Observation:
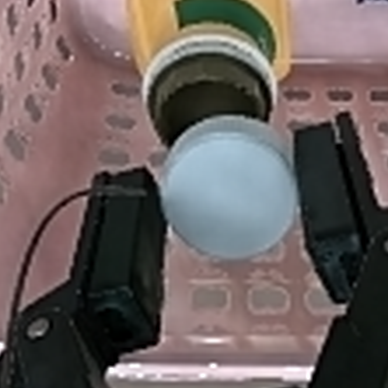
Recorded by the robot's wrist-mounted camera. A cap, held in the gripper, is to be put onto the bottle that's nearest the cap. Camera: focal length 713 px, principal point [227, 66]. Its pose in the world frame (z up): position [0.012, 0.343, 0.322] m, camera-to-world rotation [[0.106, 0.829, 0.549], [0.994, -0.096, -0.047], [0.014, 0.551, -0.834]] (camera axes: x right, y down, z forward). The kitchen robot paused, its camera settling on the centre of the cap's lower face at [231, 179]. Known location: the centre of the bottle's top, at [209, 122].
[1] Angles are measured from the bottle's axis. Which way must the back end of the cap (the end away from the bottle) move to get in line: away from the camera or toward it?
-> Away from the camera

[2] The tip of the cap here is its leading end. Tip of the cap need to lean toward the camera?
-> Yes

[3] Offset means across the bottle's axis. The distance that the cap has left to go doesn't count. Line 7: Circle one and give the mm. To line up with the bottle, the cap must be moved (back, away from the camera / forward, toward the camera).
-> Forward, toward the camera, 9.9 mm

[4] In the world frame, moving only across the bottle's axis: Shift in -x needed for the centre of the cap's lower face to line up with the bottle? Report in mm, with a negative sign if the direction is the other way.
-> 10.5

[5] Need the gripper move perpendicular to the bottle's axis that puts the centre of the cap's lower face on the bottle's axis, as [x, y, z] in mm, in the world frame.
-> [-10.5, -5.3, 0.0]

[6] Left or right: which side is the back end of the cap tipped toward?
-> Left

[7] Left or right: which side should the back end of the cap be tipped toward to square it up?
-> Right

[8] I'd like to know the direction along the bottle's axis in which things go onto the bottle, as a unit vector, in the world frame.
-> [0.00, 0.00, -1.00]

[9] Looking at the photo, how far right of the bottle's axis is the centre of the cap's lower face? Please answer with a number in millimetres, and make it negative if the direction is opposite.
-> 6.4

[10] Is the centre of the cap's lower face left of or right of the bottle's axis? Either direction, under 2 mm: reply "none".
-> Right

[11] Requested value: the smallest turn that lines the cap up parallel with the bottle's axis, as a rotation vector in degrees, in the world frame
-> [-3, 19, 0]

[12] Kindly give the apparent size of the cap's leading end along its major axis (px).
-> 136 px

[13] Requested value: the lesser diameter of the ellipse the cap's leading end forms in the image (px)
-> 125 px

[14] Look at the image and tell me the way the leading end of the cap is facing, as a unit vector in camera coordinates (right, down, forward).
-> [0.07, -0.25, 0.97]

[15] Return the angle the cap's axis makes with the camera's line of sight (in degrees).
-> 24°

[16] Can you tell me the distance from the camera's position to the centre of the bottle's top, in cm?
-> 21.1 cm

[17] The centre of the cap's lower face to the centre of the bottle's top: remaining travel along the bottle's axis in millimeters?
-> 14.1 mm

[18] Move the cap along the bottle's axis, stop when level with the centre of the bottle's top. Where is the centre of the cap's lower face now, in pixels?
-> [231, 147]
